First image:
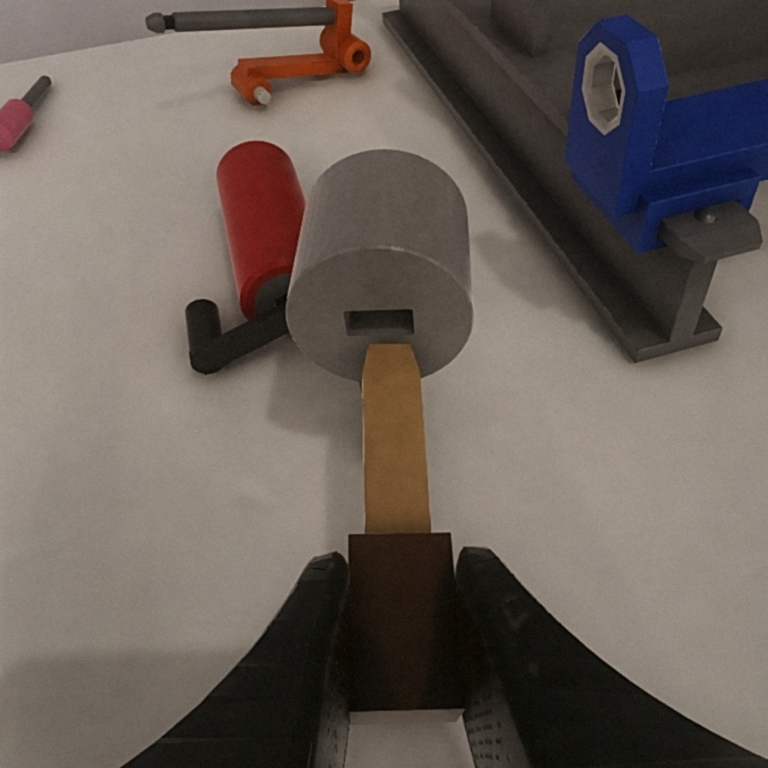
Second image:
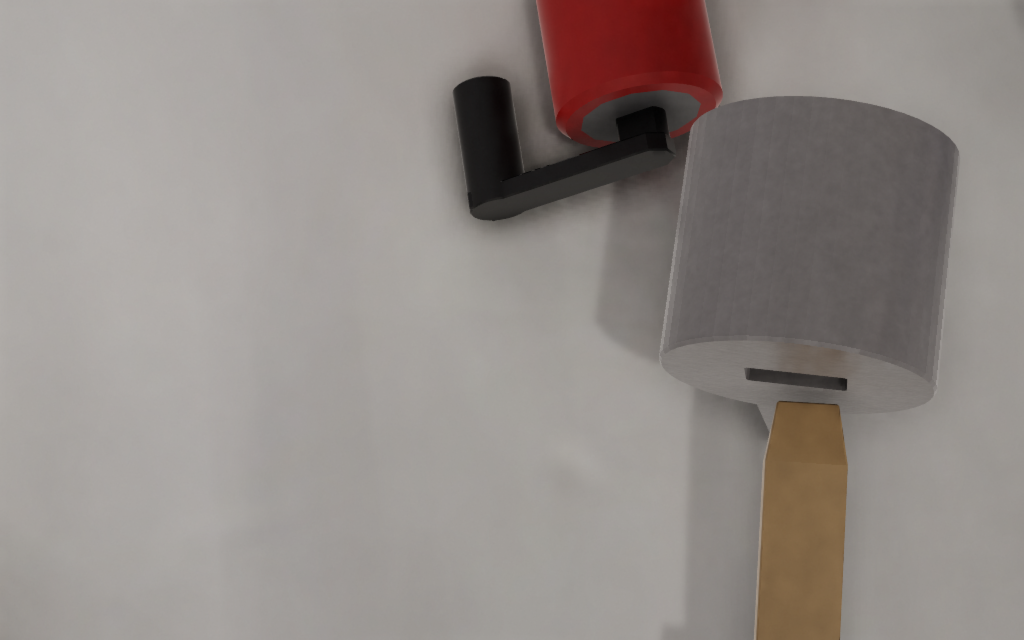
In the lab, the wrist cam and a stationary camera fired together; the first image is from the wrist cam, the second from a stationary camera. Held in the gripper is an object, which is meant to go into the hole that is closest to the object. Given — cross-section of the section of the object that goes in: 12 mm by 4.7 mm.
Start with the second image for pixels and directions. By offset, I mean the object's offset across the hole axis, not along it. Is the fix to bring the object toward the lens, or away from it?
Toward the lens, 4.7 mm.
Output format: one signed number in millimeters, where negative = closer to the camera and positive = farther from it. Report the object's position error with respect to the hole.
4.7
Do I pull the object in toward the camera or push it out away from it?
Pull it in toward the camera, 4.7 mm.
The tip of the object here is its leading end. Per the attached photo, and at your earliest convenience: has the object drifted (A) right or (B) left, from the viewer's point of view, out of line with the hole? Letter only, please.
A
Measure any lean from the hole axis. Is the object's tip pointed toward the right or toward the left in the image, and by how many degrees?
Toward the left, 4°
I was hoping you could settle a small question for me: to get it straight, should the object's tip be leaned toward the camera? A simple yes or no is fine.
No
